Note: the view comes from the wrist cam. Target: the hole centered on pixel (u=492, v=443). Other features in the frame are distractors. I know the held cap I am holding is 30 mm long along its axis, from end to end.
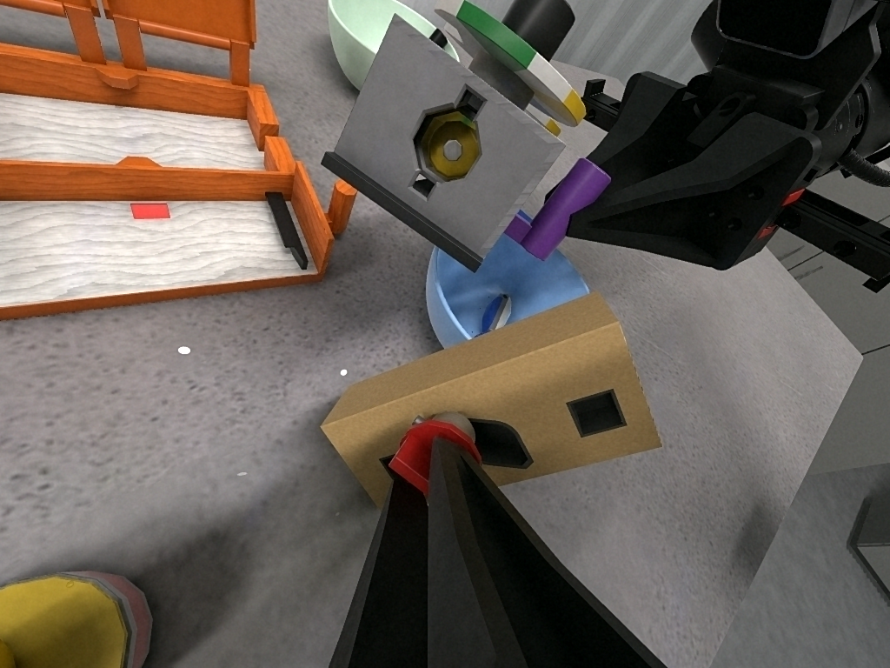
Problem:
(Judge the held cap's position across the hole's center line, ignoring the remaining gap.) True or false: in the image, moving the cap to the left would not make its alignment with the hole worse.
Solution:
False

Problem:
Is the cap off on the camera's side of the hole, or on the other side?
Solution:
the camera's side

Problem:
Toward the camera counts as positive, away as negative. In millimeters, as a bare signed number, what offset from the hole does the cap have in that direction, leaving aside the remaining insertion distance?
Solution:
6

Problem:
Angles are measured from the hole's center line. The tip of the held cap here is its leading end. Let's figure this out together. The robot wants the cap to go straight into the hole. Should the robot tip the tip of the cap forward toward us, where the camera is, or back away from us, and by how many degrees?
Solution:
Forward toward us, 5 degrees.

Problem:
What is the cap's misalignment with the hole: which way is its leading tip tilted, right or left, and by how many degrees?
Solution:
Right, 9 degrees

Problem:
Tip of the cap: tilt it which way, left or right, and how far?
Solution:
9° to the left

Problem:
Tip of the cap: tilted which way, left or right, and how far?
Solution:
9° to the right
